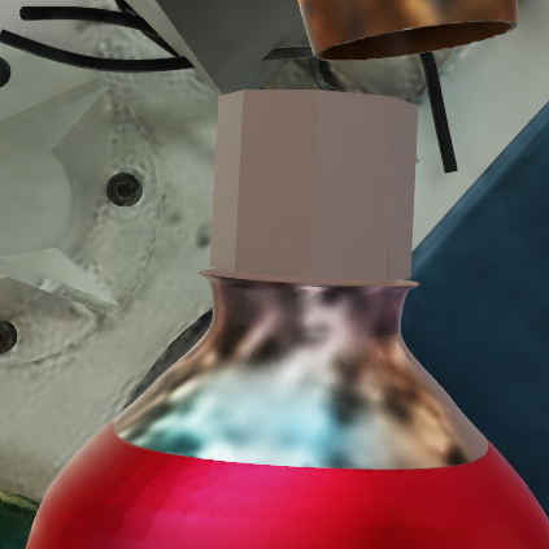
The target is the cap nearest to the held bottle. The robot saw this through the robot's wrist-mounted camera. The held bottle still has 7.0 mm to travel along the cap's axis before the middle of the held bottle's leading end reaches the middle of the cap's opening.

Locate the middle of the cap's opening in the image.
(415, 41)
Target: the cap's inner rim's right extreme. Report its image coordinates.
(512, 27)
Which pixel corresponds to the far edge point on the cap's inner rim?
(412, 53)
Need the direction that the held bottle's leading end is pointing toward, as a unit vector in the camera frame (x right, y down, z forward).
[0.05, -1.00, 0.02]
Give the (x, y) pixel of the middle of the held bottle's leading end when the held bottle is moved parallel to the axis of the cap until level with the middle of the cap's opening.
(310, 44)
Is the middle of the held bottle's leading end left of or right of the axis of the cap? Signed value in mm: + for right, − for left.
-13
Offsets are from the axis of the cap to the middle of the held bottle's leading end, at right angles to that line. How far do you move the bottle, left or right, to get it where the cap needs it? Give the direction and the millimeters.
13 mm right
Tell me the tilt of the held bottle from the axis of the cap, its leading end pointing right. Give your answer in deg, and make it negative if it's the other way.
11
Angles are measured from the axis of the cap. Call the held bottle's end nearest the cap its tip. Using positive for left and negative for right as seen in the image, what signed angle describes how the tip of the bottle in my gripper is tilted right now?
-11°
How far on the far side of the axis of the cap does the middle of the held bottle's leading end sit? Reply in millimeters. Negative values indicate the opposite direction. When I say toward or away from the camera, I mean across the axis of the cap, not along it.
-13
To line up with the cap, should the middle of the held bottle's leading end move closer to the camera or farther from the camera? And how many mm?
Farther, 13 mm
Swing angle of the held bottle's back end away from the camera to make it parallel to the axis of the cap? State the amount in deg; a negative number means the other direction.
1
